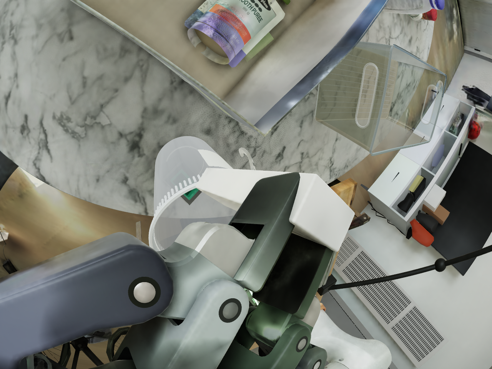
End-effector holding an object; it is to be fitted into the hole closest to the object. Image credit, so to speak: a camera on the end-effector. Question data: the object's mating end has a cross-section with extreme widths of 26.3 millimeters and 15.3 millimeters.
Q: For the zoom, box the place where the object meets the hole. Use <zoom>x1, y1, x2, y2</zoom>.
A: <zoom>150, 80, 300, 230</zoom>
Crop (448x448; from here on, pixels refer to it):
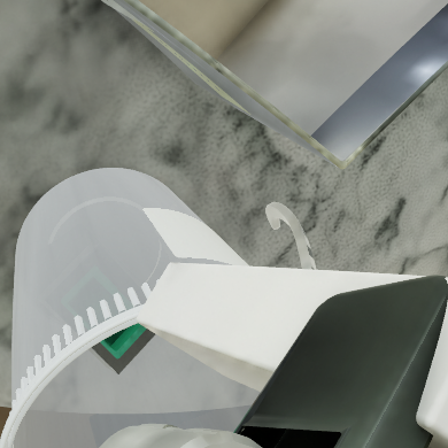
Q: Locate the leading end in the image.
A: (198, 320)
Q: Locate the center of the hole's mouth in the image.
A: (106, 312)
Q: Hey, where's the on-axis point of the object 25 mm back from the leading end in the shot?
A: (244, 333)
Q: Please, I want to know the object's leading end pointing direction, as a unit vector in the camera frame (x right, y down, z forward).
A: [-0.47, -0.08, 0.88]
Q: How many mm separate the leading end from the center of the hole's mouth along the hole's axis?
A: Unclear when looking along the axis: probably 101 to 128 mm. A side view would help.
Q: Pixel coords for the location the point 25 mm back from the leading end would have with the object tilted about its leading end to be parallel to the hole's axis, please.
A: (246, 330)
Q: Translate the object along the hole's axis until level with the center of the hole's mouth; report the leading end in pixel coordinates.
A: (92, 299)
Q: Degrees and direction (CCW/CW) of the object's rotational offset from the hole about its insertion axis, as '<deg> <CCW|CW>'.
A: 14 CCW
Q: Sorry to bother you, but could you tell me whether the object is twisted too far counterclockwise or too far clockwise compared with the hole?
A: Counterclockwise
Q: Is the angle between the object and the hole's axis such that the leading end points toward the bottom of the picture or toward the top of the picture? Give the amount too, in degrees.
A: 1° up
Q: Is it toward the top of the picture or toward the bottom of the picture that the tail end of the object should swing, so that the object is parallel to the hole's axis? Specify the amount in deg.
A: 1° up
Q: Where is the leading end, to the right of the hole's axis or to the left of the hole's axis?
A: left
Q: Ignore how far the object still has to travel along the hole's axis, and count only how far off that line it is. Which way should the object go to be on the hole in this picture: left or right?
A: right
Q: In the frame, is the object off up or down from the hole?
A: up
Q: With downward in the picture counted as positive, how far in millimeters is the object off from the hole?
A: -5 mm
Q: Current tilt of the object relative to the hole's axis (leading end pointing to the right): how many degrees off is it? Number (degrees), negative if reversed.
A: 1
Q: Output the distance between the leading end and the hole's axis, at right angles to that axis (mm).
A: 7
